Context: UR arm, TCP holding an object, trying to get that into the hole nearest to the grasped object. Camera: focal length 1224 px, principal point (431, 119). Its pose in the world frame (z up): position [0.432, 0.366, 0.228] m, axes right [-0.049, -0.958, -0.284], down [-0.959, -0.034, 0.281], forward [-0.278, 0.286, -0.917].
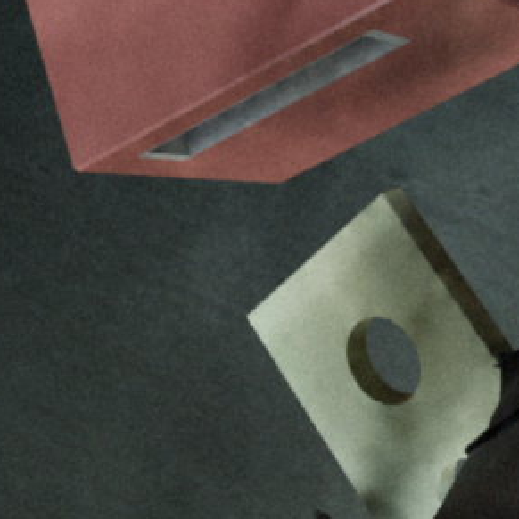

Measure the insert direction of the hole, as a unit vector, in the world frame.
[0.82, 0.42, -0.39]
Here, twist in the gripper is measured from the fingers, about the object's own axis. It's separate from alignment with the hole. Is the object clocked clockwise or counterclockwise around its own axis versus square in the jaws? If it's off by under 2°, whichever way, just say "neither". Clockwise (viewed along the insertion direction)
Counterclockwise
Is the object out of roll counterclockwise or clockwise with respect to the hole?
Counterclockwise
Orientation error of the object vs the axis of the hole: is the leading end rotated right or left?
Left
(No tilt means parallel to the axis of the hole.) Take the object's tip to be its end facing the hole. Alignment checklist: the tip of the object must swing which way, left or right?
right
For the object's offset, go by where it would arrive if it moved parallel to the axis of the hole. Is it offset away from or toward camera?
Away
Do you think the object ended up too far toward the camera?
No
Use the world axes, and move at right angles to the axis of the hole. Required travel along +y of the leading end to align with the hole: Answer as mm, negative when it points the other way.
-0.9
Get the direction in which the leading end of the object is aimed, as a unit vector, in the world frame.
[0.73, 0.62, -0.27]
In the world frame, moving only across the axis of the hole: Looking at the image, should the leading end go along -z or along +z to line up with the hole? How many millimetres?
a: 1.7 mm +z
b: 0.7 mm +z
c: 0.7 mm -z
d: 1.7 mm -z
a
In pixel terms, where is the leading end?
(319, 253)
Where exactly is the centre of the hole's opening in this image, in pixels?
(271, 99)
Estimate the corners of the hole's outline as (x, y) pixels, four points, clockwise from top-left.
(147, 152), (364, 35), (399, 45), (190, 156)
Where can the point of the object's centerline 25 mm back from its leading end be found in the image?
(430, 422)
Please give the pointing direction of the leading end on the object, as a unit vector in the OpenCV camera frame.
[-0.56, -0.80, 0.22]
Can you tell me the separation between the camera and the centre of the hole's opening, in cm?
15.9 cm
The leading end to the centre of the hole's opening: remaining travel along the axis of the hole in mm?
20.5 mm
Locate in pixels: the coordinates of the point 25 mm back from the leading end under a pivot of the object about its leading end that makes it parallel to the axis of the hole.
(384, 446)
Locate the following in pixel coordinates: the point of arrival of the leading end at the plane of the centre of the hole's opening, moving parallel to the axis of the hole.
(271, 105)
